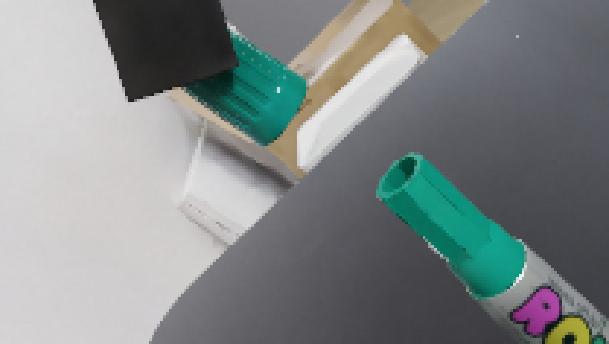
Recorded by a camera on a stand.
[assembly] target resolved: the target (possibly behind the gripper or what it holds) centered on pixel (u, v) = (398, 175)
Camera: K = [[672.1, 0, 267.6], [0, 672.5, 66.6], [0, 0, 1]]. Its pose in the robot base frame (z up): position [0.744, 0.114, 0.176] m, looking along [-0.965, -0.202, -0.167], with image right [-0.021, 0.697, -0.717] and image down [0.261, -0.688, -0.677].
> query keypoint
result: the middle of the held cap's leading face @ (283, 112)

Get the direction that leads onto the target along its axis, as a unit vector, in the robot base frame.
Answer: [0.00, 0.00, -1.00]

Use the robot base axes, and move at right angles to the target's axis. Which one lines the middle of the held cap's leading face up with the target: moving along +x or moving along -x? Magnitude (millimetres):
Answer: +x, 4.2 mm

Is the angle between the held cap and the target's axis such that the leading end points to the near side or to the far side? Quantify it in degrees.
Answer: Far side, 3 degrees

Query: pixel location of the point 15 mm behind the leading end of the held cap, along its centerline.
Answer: (226, 72)

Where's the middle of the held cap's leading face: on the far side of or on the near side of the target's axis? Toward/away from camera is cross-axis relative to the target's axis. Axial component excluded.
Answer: Far side

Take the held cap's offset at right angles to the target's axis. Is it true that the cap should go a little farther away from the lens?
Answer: No

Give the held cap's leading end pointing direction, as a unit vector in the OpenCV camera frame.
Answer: [0.80, 0.56, 0.22]

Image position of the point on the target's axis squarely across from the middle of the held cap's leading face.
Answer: (311, 92)

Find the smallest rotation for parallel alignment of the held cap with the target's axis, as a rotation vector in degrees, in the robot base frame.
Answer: [-7, -5, 0]

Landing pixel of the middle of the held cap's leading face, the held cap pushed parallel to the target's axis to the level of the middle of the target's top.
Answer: (368, 191)

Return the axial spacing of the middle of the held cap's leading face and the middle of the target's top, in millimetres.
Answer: 26.0 mm
